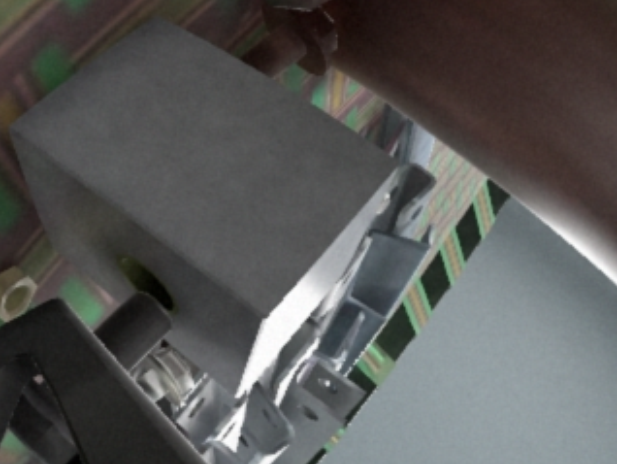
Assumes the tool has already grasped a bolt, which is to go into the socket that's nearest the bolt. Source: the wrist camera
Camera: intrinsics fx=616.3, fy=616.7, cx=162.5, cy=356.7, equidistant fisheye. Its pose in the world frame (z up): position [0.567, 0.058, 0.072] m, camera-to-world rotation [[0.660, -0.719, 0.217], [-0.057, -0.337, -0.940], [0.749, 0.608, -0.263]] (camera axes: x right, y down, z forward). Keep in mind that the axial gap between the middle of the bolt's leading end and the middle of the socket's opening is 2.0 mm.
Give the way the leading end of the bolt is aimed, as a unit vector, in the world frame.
[1.00, 0.03, 0.05]
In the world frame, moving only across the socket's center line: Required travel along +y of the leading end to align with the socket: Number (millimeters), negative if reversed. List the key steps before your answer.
Move right ≈ -4.4 mm, along [-0.01, -0.35, 0.94]
Move to the far side ≈ 0.4 mm, along [-0.02, -0.94, -0.35]
y: -4.4 × -0.35 + 0.4 × -0.94 = 1.2 mm
=> 1.2
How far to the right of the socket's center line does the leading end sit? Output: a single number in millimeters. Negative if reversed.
4.4
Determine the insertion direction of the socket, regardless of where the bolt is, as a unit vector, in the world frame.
[1.00, -0.02, 0.00]
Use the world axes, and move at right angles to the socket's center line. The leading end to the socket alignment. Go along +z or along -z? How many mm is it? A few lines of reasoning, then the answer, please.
Move right ≈ -4.4 mm, along [-0.01, -0.35, 0.94]
Move to the far side ≈ 0.4 mm, along [-0.02, -0.94, -0.35]
z: -4.4 × 0.94 + 0.4 × -0.35 = -4.3 mm
=> -z, 4.3 mm
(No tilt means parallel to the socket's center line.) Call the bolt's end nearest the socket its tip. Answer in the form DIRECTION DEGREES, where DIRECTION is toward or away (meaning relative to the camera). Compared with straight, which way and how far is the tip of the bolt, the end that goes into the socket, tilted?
toward 4
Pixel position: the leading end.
(157, 307)
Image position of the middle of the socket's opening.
(147, 284)
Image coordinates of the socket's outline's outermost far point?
(140, 292)
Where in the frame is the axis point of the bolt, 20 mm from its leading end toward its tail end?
(82, 379)
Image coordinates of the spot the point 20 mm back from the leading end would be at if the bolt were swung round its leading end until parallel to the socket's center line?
(85, 381)
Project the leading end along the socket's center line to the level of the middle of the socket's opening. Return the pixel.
(163, 300)
